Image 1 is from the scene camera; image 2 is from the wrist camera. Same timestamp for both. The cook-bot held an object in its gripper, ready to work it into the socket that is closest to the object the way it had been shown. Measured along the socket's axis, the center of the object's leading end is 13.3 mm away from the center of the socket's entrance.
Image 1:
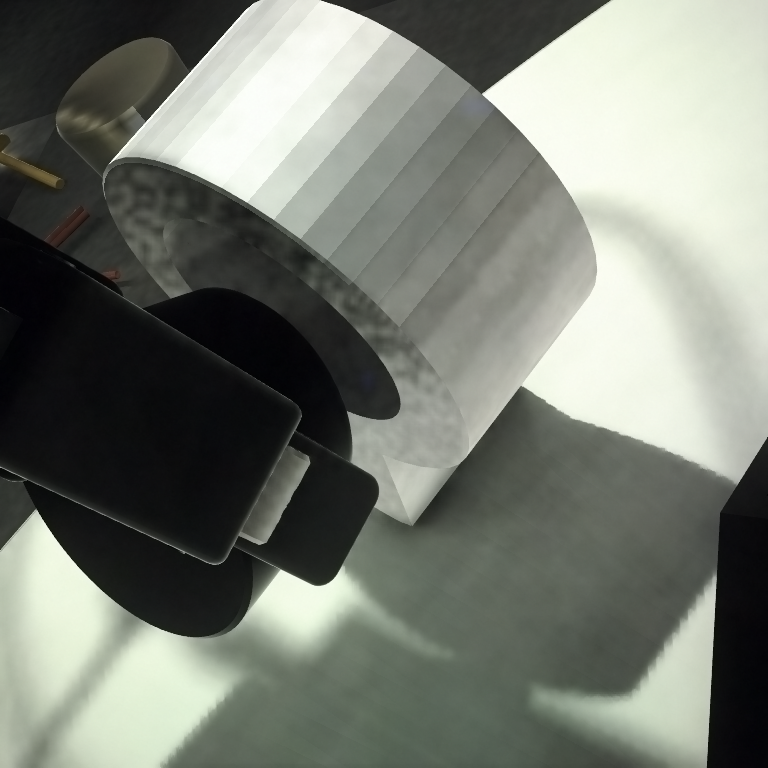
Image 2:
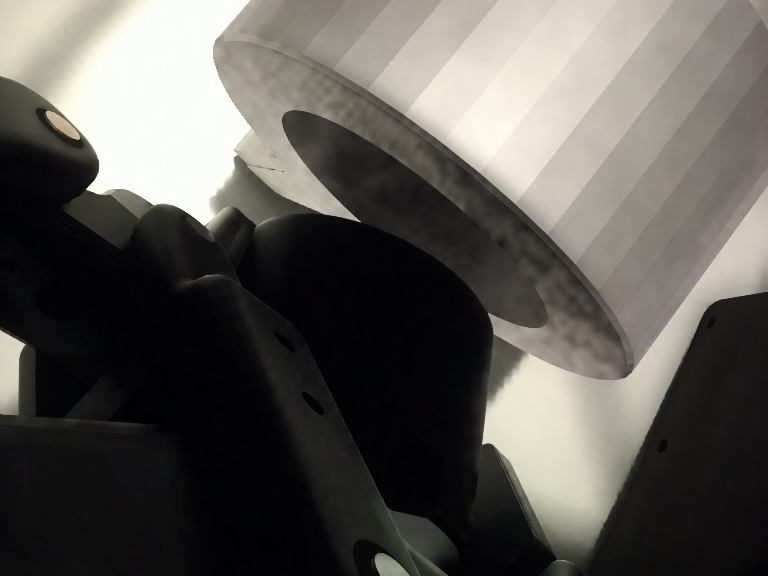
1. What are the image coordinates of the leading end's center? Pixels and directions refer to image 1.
(261, 394)

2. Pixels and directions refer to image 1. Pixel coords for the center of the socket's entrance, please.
(280, 322)

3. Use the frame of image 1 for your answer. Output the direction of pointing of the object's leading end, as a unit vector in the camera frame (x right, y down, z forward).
[0.63, -0.49, 0.61]

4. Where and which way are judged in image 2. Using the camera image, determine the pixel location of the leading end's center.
(369, 294)

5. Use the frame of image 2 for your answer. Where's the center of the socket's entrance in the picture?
(410, 225)

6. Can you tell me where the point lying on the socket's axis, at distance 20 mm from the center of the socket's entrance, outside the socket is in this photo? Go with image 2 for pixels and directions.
(339, 314)

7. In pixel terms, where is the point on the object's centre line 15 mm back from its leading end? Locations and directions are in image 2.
(336, 365)

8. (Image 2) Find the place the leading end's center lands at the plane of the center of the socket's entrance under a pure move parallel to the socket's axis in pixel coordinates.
(414, 237)

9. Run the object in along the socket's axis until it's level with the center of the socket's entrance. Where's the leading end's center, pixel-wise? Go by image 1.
(303, 342)

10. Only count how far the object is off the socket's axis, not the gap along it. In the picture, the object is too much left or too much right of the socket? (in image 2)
Too much right

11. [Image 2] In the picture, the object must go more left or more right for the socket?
More left

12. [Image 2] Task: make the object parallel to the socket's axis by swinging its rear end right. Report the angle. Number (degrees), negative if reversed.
-12

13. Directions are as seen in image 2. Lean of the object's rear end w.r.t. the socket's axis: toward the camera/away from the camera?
toward

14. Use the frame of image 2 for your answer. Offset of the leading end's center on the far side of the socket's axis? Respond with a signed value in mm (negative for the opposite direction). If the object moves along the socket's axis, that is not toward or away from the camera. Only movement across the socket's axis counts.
5.8

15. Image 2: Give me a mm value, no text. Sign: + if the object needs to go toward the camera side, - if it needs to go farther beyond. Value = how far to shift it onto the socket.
5.8

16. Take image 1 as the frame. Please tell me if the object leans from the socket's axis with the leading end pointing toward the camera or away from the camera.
away

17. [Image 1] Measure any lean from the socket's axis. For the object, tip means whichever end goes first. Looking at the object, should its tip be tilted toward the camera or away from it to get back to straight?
toward
